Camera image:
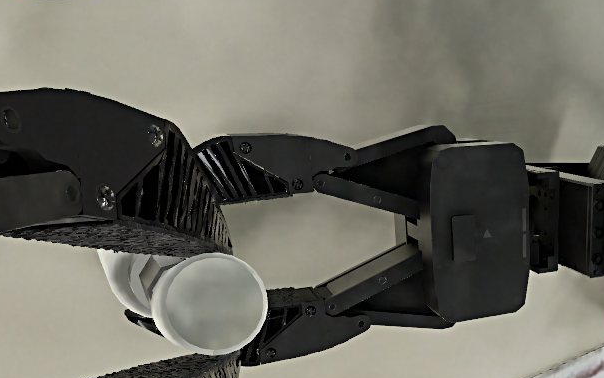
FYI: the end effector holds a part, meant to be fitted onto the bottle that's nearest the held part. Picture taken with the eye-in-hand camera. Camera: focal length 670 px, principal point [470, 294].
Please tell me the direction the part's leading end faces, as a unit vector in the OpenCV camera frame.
[-0.50, 0.02, 0.87]

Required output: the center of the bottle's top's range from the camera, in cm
24.3 cm

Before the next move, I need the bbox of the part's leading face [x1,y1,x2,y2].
[150, 259, 248, 350]

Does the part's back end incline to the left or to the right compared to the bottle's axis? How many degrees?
left, 1°

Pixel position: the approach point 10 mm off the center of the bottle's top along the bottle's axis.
[188, 299]

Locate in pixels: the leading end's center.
[201, 304]

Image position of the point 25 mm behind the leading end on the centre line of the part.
[215, 303]

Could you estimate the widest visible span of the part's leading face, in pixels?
98 px

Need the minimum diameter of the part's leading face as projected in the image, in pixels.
91 px

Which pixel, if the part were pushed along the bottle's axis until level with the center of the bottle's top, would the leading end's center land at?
[183, 283]

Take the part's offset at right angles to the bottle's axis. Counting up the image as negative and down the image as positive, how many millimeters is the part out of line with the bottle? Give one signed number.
-2.9 mm

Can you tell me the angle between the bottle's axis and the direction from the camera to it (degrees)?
16°

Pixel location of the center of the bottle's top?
[183, 292]

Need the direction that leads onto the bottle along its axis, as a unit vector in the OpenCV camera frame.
[-0.53, -0.22, 0.82]

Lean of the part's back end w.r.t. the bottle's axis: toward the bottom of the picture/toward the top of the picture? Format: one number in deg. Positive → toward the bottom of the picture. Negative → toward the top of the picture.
-14

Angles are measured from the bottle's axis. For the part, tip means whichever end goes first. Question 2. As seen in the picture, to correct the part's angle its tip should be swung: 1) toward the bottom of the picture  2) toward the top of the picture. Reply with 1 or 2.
2

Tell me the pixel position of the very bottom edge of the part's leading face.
[208, 350]
